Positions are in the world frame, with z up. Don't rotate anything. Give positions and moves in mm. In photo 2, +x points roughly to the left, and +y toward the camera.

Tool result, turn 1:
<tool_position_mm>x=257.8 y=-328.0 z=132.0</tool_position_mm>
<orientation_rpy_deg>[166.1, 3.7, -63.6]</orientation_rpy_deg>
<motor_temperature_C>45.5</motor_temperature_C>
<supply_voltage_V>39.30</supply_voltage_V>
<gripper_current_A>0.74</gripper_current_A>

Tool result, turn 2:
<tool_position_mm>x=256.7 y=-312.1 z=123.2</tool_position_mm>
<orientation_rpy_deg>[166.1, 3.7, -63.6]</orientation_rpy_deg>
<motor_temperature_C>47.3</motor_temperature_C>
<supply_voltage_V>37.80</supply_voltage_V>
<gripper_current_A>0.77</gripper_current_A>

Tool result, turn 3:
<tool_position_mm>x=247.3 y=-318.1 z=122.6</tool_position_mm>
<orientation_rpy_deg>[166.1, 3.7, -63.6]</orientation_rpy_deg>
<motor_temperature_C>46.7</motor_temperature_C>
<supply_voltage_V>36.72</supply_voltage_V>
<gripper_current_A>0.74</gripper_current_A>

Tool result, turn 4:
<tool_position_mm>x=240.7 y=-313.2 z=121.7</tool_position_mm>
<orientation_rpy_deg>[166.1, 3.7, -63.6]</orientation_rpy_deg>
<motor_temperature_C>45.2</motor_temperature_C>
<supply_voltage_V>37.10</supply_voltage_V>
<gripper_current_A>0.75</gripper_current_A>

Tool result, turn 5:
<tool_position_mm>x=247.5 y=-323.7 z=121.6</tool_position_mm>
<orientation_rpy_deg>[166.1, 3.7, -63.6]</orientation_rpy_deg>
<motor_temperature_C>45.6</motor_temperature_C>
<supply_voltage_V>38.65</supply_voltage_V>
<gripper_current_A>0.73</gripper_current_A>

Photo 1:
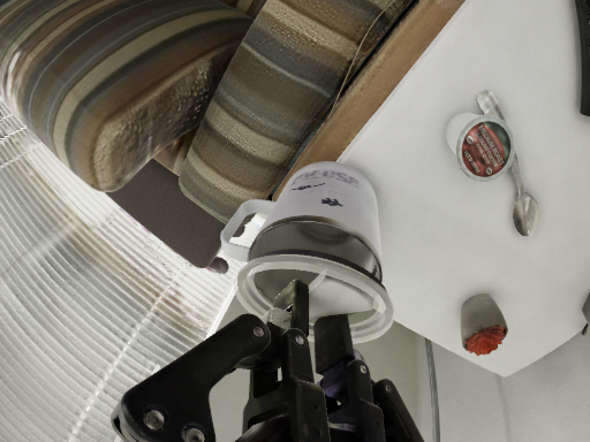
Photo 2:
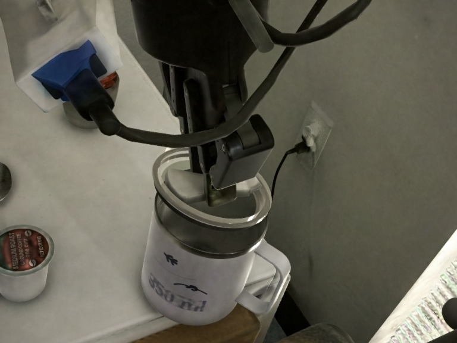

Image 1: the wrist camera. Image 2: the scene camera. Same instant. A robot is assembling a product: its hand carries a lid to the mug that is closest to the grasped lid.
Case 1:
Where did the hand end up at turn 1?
x=257.8 y=-328.0 z=132.0
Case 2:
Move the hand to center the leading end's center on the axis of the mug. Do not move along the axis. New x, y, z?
x=241.3 y=-326.2 z=121.6
